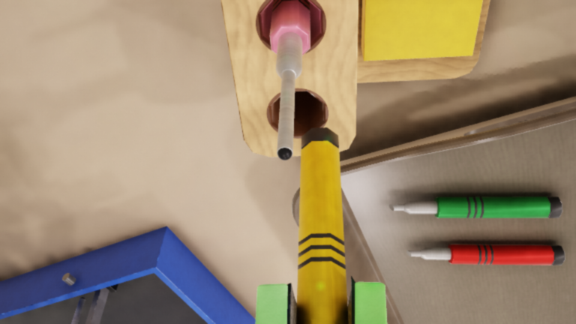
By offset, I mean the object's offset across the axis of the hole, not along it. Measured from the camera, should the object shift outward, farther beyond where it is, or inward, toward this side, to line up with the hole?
Outward

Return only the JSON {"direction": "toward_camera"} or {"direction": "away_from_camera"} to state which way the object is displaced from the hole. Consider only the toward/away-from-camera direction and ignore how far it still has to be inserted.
{"direction": "toward_camera"}

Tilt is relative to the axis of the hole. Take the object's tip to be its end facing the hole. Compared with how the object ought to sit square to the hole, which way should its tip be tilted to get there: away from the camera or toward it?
Away from the camera

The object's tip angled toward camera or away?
toward

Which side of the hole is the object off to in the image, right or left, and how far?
Right, 8.4 mm

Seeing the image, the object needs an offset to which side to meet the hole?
The left
